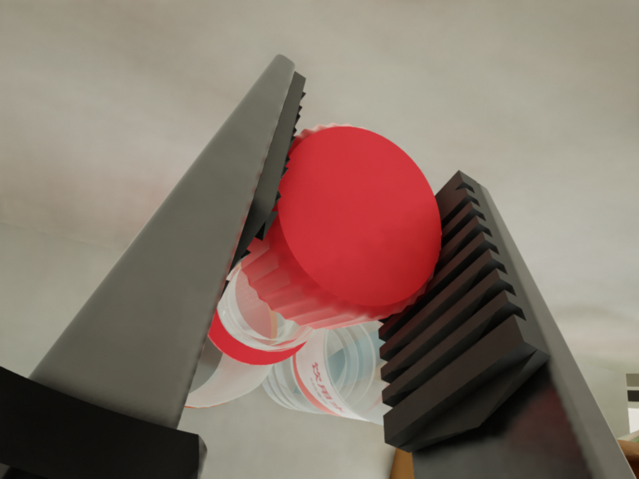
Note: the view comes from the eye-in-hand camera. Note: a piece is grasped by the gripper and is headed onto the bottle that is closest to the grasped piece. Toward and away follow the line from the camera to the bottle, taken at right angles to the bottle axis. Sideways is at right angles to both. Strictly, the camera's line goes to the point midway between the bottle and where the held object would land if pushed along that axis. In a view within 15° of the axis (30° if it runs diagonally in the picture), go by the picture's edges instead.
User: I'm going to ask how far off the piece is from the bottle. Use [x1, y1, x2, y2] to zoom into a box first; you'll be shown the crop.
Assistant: [140, 70, 450, 380]
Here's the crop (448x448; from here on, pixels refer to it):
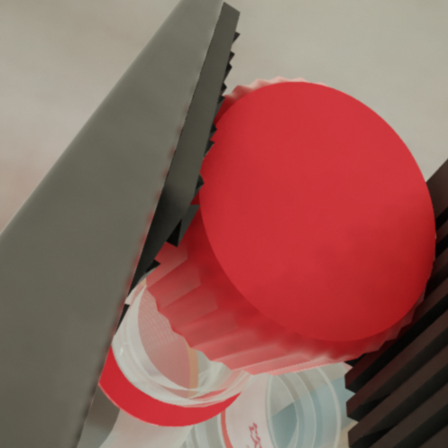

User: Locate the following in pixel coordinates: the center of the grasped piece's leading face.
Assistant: (256, 248)

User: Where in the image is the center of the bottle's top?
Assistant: (205, 320)

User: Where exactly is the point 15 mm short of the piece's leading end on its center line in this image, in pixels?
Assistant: (320, 209)

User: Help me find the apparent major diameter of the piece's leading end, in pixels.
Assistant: 254 px

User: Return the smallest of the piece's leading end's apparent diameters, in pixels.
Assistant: 220 px

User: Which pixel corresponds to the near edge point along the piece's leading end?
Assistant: (147, 301)

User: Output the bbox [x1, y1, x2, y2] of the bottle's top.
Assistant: [127, 244, 276, 401]

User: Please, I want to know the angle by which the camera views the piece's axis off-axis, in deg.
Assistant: 30 degrees

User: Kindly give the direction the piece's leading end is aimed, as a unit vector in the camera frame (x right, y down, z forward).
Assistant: [-0.43, 0.27, 0.86]

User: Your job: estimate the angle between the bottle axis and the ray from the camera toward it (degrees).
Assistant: 23 degrees

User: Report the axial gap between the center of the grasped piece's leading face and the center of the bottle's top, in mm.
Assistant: 30 mm

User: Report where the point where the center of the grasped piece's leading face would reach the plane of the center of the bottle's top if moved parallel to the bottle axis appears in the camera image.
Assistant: (175, 296)

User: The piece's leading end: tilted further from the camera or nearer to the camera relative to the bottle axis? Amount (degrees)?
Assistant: 0 degrees

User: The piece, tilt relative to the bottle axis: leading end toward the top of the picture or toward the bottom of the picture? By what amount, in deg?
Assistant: down, 1 degree

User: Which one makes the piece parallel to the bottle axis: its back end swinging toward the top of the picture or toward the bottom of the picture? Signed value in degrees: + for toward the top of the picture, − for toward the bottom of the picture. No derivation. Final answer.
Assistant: -1

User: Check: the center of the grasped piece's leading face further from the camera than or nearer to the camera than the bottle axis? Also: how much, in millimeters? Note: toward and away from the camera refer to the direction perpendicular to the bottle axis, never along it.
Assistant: nearer, 3 mm

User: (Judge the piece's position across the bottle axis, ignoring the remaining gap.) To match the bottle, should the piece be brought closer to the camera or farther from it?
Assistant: Farther

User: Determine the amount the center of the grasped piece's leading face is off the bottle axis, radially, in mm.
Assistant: 6 mm
